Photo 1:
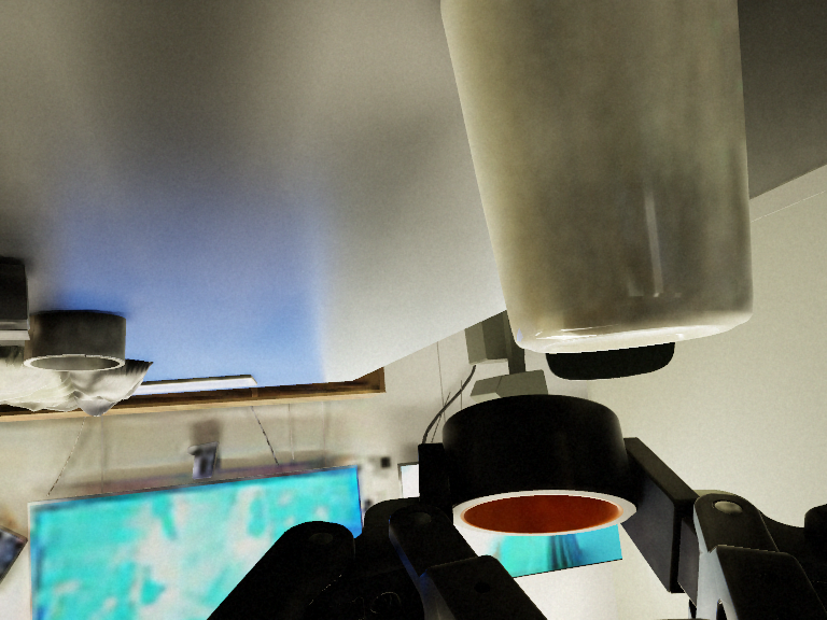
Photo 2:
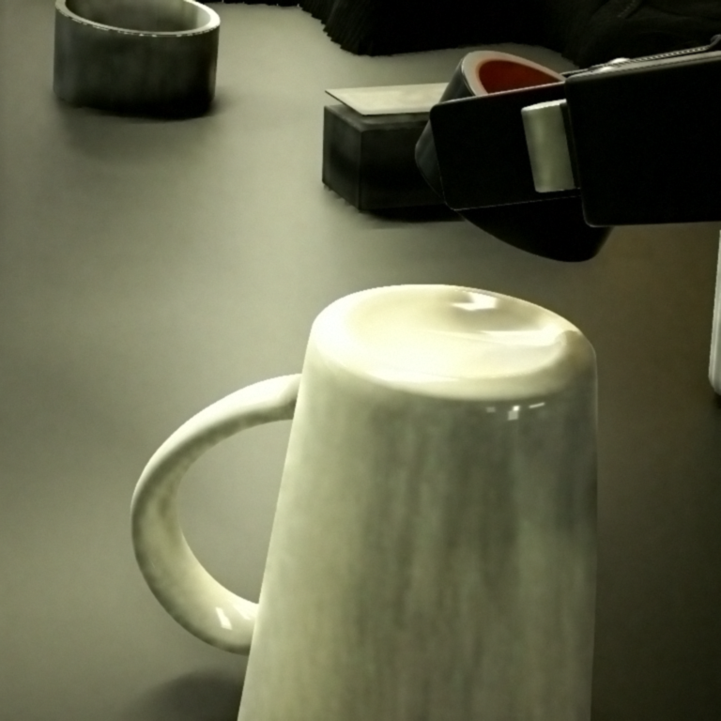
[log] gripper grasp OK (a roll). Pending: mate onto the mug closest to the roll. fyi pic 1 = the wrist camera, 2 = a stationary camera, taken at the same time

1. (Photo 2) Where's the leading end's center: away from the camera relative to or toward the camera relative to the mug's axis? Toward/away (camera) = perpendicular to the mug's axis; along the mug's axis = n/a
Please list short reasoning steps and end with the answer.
Photo 2: leading end at [508, 197], mug at [454, 329]
Photo 1: leading end at [528, 429], mug at [628, 340]
Let g be the gap along the axis, d the offset away from photo 2's camera, and s the offset to the right in photo 2
s ≈ 8.1 mm
In photo 2 it looks 29.9 mm out along the axis: 0.92 g + 0.38 d = 29.9
In photo 1 it looks -28.3 mm across the axis (right is positive): -0.99 d - 0.13 s = -28.3
Solving: g = 21.1 mm, d = 27.5 mm
Answer: away
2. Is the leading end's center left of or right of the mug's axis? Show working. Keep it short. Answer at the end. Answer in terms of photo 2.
Leading end at [508, 197], mug at [454, 329]
Gap along the axis ≈ 21.0 mm
Pushed straight on, it lands at [497, 286]
Its miss has a component of 37.7 px right
Scale that way ≈ 4.64 px/mm
Offset = 37.7 / 4.64 = 8.1 mm
Answer: right
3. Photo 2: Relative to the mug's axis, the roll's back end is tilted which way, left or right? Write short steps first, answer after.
Leading end at [508, 197]
10 mm back along its center line: [530, 160]
If it were straight, that would be at [513, 153]
The difference has a component of 17.7 px right
At about 4.65 px/mm, that's 17.7 / 4.65 = 3.8 mm
Its back end leans asin(3.8 / 10) = 22° that way, so its leading end points left
Answer: right
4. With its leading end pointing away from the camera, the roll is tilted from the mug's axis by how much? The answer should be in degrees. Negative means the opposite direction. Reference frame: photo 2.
6
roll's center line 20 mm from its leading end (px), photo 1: [536, 504]
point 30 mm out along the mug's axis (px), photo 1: [645, 455]
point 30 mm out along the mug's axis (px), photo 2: [469, 192]
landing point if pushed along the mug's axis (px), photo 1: [519, 351]
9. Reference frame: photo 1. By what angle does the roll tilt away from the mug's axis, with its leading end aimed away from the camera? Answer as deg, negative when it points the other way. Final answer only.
23
